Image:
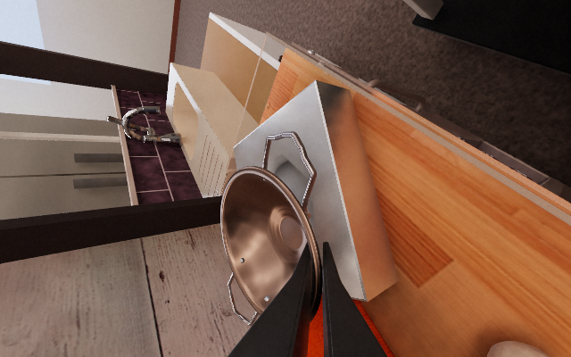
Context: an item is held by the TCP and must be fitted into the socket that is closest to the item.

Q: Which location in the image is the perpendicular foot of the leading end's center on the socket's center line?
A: (263, 211)
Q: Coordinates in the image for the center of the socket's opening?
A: (278, 208)
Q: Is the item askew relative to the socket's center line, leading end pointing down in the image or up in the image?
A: up
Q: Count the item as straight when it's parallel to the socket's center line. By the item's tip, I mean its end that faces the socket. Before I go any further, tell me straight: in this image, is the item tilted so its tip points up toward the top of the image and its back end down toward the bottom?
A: Yes
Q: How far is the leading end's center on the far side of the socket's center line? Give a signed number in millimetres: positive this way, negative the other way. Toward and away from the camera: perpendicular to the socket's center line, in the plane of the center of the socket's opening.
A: -32
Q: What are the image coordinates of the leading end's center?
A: (292, 232)
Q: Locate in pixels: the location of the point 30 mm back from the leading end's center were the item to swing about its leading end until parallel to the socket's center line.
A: (255, 242)
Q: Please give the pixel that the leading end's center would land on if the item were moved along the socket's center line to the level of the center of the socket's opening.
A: (307, 228)
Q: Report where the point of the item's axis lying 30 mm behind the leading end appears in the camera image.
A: (256, 247)
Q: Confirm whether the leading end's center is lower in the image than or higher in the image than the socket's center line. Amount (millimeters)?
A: lower, 20 mm
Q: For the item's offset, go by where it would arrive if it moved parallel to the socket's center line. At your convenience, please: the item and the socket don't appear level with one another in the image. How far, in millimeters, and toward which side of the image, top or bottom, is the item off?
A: Toward the bottom, 20 mm
